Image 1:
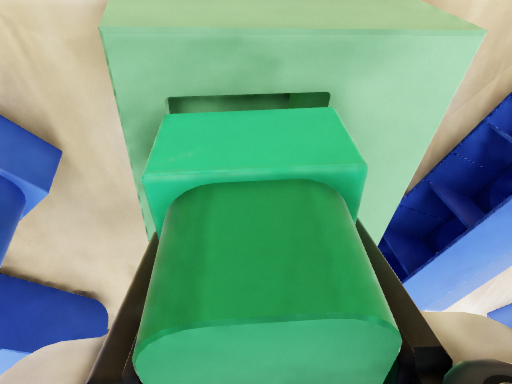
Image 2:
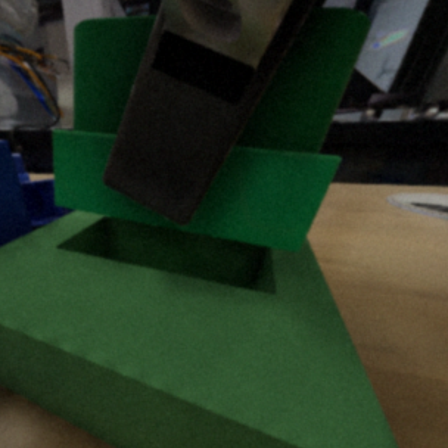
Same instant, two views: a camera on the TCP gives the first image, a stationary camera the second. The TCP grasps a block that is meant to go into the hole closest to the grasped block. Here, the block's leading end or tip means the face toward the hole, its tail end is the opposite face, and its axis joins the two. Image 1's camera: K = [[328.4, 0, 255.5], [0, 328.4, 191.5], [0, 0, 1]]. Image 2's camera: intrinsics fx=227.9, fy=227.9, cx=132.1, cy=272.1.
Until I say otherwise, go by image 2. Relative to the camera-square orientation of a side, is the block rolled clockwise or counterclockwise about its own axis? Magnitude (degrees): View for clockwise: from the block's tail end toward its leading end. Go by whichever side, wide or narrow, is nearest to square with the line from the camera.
clockwise, 9 deg
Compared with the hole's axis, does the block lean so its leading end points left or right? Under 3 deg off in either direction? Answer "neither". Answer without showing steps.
left
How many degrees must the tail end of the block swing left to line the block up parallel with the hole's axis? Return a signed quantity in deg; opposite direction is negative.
6
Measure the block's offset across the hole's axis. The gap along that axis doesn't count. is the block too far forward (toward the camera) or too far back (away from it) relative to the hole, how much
too far forward, 0.9 mm
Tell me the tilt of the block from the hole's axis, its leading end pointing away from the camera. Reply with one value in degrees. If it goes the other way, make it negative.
-8
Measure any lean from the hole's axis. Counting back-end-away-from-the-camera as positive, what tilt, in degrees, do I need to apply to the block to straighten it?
-8 degrees
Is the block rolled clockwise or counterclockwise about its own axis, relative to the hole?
counterclockwise
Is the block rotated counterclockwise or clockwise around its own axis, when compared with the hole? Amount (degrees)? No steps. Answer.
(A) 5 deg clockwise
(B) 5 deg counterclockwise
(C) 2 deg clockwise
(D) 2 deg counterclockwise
B
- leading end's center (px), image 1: [254, 233]
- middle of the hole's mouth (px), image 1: [244, 210]
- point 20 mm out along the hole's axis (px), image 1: [261, 275]
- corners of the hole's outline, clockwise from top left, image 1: [163, 97], [331, 91], [288, 272], [187, 287]
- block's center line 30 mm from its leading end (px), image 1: [263, 363]
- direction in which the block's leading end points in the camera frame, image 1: [-0.06, -0.62, 0.78]
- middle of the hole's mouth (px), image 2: [163, 243]
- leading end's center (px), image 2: [171, 216]
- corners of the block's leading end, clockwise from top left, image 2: [53, 205], [102, 195], [271, 224], [300, 253]
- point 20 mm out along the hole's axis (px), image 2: [167, 180]
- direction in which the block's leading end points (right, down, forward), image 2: [-0.11, 0.89, 0.44]
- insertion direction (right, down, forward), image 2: [0.02, 0.84, 0.54]
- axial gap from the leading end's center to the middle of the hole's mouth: 9.8 mm
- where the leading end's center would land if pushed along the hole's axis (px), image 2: [169, 244]
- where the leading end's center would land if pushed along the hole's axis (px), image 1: [246, 205]
